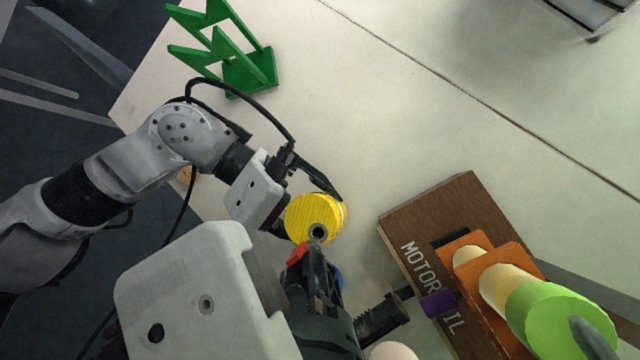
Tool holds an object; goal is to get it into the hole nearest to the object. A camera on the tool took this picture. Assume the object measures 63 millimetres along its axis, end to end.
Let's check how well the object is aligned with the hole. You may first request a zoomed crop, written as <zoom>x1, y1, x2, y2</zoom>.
<zoom>260, 180, 360, 280</zoom>
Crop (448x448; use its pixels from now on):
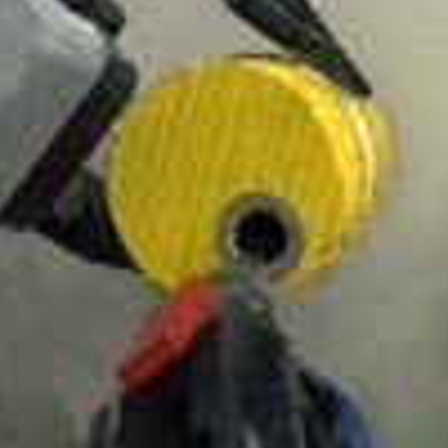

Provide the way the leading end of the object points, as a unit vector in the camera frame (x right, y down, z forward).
[0.12, -0.12, 0.99]

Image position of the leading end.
(244, 272)

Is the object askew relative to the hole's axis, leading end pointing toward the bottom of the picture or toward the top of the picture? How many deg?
Unclear from this view: probably between 44 degrees up and 3 degrees down. I'd look again from closer, or from another side.

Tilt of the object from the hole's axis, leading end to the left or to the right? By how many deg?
Can't tell exactly from this view: somewhere between 18 degrees left and 31 degrees right. I'd look again from closer, or from another side.

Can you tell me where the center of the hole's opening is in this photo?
(259, 238)

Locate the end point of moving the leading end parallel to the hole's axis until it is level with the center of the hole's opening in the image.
(248, 269)

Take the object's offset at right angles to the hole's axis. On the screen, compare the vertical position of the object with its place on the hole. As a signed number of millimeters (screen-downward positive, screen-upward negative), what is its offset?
+7 mm

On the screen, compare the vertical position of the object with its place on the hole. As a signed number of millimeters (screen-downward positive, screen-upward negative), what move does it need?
-7 mm
